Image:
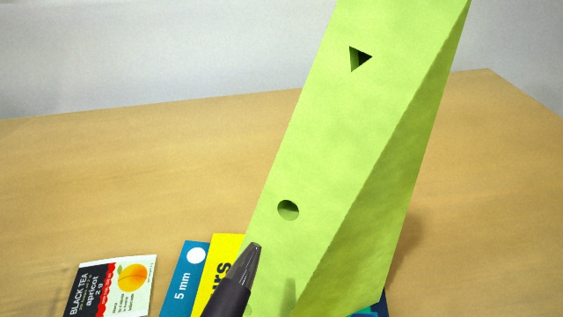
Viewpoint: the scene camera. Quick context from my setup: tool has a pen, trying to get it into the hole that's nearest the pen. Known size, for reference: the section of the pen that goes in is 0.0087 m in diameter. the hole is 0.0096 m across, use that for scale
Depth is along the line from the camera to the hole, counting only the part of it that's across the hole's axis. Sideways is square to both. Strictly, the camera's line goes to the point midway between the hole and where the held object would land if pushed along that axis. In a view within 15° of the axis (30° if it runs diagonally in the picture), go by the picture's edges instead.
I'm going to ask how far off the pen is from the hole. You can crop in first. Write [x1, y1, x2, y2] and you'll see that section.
[190, 137, 370, 317]
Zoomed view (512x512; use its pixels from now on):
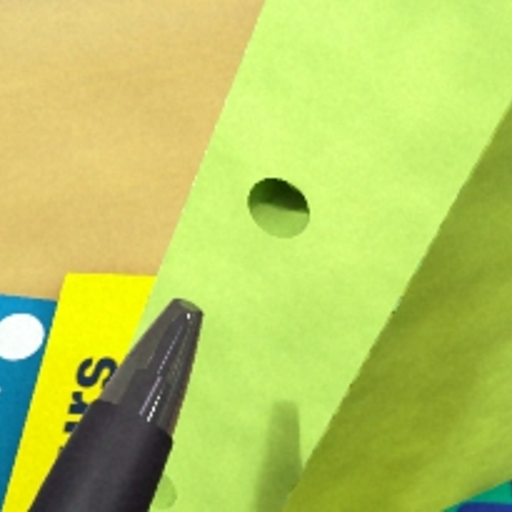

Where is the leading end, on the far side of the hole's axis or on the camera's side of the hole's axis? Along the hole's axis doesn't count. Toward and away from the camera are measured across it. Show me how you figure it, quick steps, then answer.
Leading end at (189, 305), hole at (278, 208)
Gap along the axis ≈ 32.4 mm
Pushed straight in, it lands at (294, 177)
Its miss has a component of 33.9 px towards the camera
Scale that way ≈ 5.75 px/mm
Offset = 33.9 / 5.75 = 5.9 mm
Final answer: camera's side

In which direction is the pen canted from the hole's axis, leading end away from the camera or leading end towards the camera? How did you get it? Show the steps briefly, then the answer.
If it were straight, the pen would be seen about 44° from end-on
It's seen about 71° from end-on
Its back end leans 71 - 44 = 27° away from the camera, so its leading end points towards the camera
Final answer: towards
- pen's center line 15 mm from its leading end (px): (127, 431)
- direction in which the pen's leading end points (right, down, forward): [0.39, -0.74, 0.54]
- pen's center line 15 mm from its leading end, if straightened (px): (120, 388)
